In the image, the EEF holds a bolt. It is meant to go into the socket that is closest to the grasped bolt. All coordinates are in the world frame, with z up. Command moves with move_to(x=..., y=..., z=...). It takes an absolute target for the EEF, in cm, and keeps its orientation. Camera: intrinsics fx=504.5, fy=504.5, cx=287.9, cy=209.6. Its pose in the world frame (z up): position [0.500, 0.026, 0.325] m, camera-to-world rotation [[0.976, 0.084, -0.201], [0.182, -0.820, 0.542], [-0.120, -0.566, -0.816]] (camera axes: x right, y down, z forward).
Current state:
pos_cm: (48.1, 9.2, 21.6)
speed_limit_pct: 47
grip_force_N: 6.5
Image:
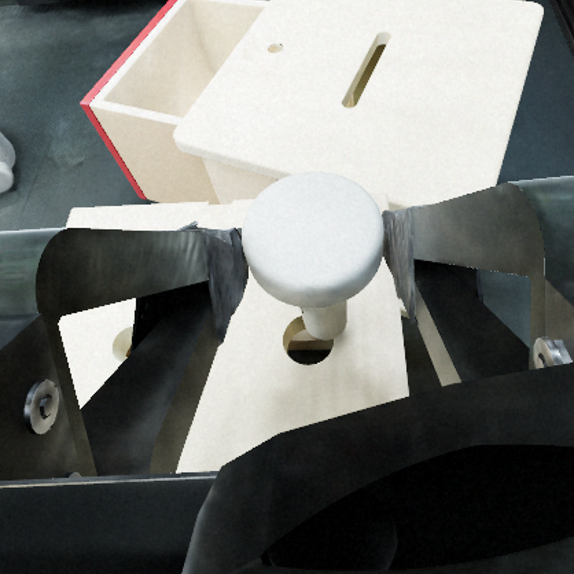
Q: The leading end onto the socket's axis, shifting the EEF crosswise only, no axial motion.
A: move_to(x=47.6, y=8.5, z=21.6)

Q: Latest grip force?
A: 6.5 N
